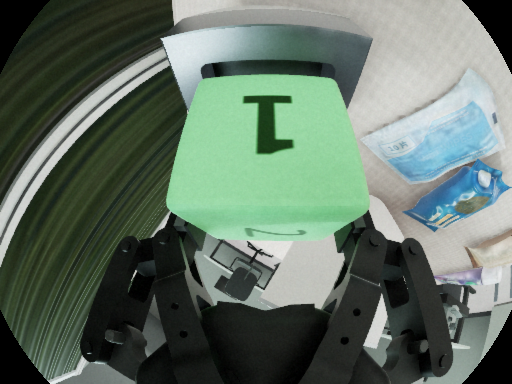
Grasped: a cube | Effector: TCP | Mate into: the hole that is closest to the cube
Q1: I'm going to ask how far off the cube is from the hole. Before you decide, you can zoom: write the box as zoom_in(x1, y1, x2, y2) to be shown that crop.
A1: zoom_in(110, 0, 410, 300)
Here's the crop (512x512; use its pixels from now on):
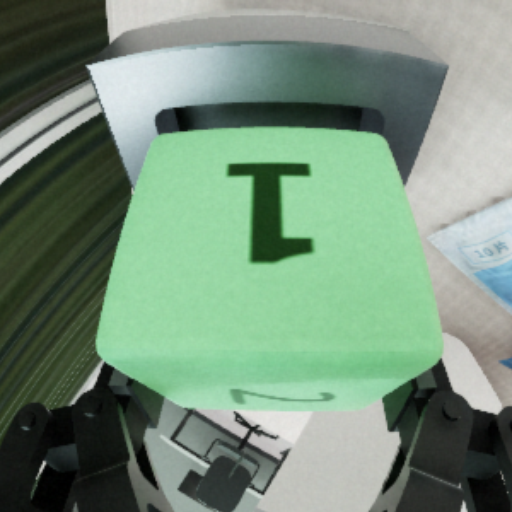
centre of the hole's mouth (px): (272, 187)
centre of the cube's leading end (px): (272, 202)
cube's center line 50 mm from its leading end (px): (273, 327)
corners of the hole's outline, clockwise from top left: (151, 110), (393, 111), (351, 247), (190, 247)
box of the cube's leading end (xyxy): [154, 133, 390, 256]
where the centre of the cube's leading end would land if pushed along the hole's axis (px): (272, 193)
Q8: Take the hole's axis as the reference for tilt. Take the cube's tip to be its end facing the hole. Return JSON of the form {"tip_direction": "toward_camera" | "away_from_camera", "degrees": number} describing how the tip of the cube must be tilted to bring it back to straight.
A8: {"tip_direction": "away_from_camera", "degrees": 2}
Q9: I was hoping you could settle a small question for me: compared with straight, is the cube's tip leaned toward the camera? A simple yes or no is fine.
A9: Yes
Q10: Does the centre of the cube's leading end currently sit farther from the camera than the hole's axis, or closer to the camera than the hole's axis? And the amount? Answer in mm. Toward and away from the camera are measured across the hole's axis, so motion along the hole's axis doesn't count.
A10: farther, 3 mm
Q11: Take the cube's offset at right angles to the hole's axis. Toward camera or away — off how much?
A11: 3 mm away from the camera.
